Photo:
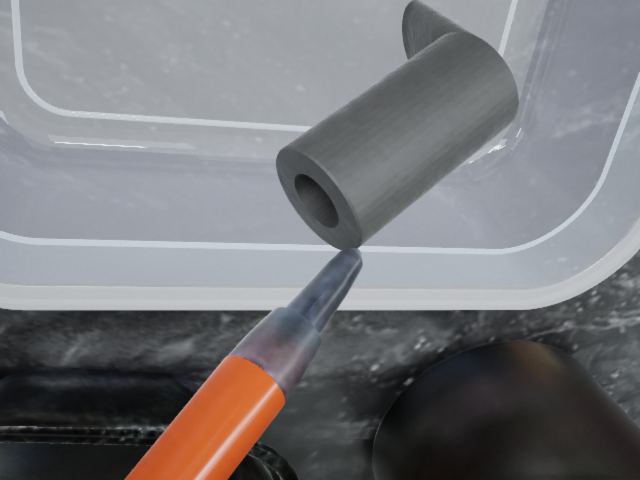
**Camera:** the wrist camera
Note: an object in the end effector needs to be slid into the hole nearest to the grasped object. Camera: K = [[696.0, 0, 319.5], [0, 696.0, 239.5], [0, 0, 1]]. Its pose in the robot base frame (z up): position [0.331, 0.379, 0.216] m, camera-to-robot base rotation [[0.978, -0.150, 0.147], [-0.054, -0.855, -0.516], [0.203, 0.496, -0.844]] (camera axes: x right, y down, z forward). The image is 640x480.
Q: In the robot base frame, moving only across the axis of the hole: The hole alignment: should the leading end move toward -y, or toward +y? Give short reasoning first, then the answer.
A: Move toward the bottom of the picture ≈ -13.9 mm, along [0.48, -0.71, 0.51]
Move away from the viewer ≈ 10.1 mm, along [-0.17, -0.65, -0.74]
y: -13.9 × -0.71 + 10.1 × -0.65 = 3.3 mm
Answer: +y

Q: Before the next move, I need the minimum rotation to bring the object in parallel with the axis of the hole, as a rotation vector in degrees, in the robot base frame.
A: [5, -16, 0]

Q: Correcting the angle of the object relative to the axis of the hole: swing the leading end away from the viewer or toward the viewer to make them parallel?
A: toward

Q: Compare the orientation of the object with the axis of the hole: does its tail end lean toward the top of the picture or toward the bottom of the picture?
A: down

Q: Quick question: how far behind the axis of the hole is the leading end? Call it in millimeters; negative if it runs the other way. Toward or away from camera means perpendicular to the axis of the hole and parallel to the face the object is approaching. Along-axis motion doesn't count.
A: -10.1

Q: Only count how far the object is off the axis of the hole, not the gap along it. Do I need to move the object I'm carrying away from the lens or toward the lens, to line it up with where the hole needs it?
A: I need to move it away from the lens.

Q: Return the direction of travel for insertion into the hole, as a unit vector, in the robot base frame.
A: [0.86, 0.27, -0.44]

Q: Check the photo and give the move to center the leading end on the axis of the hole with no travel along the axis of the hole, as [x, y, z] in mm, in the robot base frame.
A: [-8.5, 3.3, -14.5]

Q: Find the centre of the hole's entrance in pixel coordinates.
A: (316, 201)

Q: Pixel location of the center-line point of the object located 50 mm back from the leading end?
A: (205, 443)

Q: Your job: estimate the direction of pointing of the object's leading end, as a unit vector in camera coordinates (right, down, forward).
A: [0.53, -0.63, 0.57]

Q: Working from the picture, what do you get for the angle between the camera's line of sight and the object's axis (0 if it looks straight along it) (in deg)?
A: 54°

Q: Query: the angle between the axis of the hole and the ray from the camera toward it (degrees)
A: 67°

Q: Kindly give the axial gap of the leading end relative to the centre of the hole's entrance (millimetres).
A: 3.9 mm

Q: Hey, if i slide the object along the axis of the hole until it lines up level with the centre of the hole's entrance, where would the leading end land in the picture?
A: (370, 240)
